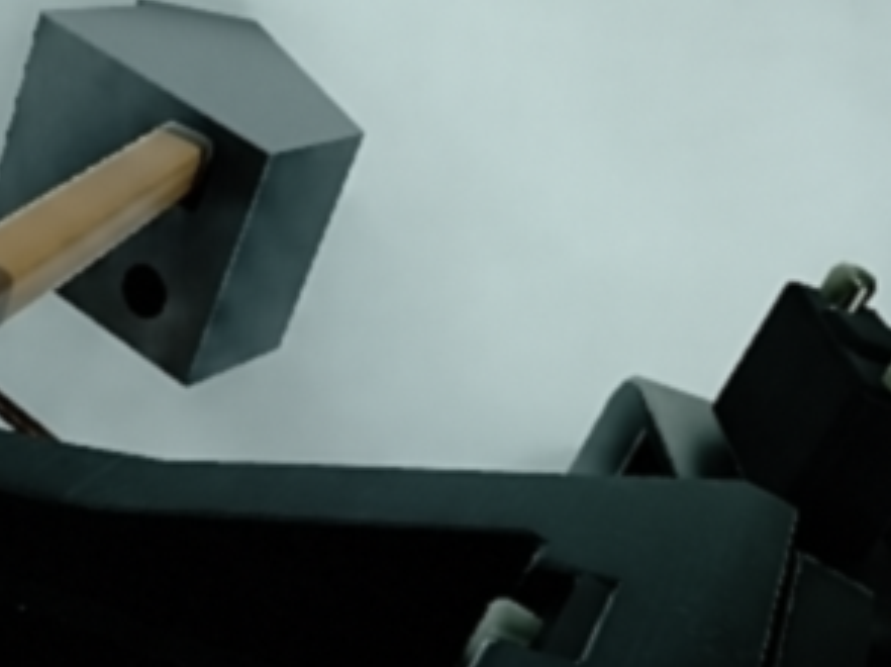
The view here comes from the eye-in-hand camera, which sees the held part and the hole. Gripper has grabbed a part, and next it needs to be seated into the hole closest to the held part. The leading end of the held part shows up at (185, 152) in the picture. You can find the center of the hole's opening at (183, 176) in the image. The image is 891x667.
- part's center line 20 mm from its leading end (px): (125, 192)
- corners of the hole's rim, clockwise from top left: (170, 137), (214, 164), (196, 216), (153, 188)
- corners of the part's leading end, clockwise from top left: (169, 116), (218, 139), (201, 187), (153, 164)
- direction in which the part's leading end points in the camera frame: [0.32, -0.34, 0.89]
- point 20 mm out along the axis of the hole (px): (88, 197)
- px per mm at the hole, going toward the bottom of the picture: 7.2
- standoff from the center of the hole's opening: 1 mm
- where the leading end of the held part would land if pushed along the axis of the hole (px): (191, 151)

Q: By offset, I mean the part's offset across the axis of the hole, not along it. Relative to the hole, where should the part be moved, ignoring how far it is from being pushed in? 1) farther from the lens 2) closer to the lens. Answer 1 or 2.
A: 1

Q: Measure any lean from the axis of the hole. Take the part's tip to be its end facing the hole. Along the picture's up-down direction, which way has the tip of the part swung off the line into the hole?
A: Upward

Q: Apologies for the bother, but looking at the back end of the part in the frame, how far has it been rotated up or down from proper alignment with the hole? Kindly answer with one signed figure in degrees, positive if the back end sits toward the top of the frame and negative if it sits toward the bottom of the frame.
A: -9.9°

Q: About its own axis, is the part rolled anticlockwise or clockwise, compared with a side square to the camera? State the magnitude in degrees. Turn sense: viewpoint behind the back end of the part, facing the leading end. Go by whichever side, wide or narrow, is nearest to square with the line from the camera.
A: 34.3° anticlockwise

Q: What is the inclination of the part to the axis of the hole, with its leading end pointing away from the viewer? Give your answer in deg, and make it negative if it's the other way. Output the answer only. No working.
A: +12.9

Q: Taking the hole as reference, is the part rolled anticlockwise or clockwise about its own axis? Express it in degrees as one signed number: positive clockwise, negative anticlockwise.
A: +0.4
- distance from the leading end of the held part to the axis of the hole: 4 mm
